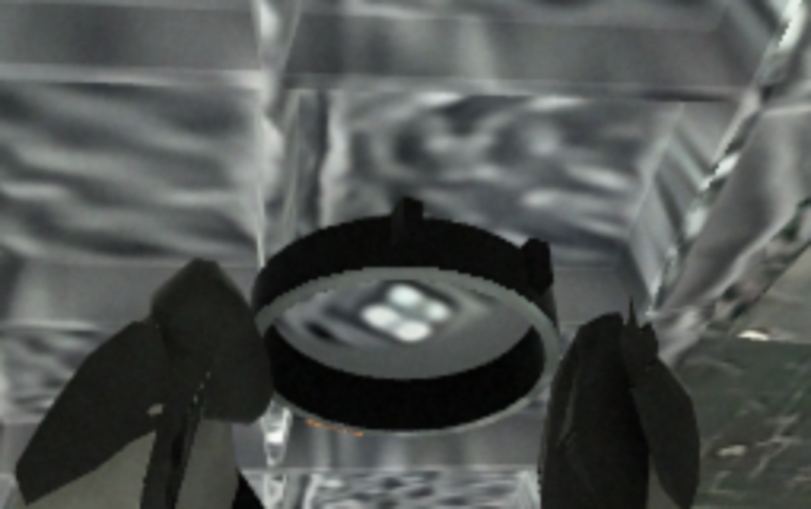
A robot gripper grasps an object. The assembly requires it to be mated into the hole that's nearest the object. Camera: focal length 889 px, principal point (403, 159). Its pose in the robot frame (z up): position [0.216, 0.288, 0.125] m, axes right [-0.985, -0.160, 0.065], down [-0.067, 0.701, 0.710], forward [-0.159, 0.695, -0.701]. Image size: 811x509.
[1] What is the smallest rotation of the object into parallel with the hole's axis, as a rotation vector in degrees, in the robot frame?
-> [2, -4, 0]
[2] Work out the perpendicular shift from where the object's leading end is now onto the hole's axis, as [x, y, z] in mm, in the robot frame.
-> [-13.7, -6.5, 0.0]
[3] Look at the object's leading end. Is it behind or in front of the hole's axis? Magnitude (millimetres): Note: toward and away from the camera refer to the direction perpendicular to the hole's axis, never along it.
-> behind, 3 mm
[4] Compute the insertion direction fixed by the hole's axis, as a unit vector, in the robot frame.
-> [0.00, 0.00, -1.00]
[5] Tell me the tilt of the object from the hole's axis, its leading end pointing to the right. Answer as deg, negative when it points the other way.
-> 4
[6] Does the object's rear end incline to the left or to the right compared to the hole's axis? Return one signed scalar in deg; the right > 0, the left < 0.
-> -4
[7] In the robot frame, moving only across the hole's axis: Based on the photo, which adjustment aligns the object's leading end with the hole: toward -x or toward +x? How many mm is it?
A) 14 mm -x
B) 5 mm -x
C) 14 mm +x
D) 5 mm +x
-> A
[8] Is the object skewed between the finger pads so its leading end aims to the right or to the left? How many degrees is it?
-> right, 1°
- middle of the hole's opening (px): (487, 222)
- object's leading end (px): (402, 297)
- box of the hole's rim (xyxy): [282, 87, 741, 320]
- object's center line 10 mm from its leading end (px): (402, 352)
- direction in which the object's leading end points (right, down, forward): [0.01, -0.72, 0.69]
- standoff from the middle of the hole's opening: 11 mm
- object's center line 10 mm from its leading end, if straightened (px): (406, 352)
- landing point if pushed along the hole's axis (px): (398, 243)
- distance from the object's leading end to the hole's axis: 15 mm
